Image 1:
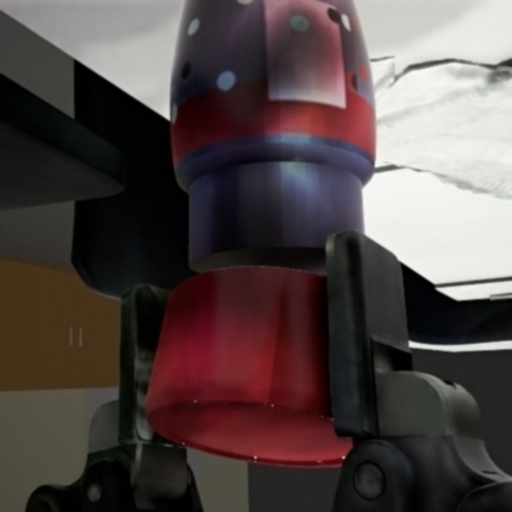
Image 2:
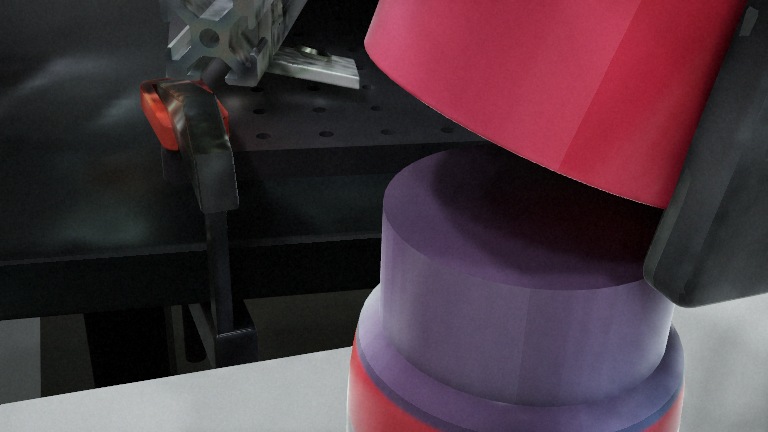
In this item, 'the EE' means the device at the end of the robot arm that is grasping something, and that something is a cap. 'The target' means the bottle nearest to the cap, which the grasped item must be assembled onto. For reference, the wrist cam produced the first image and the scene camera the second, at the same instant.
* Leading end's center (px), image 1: [275, 321]
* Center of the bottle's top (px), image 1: [278, 266]
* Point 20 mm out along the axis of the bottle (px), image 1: [281, 351]
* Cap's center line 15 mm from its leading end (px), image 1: [267, 383]
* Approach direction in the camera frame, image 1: [-0.03, -0.98, 0.20]
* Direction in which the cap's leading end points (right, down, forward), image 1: [0.13, -0.86, 0.50]
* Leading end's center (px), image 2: [545, 116]
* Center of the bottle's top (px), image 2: [534, 205]
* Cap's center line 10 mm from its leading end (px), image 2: [578, 46]
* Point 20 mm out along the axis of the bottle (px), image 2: [552, 68]
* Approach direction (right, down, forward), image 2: [-0.03, 0.87, 0.50]
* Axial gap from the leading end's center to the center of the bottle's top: 13 mm
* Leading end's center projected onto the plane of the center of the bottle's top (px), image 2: [534, 201]
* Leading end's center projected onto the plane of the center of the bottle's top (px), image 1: [273, 266]
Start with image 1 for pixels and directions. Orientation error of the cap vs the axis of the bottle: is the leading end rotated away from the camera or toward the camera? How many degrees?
Away, 19°
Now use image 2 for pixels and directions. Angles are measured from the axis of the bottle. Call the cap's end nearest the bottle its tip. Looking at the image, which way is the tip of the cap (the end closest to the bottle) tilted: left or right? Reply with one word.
left
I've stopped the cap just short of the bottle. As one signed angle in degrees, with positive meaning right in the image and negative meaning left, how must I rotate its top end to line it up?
-18°
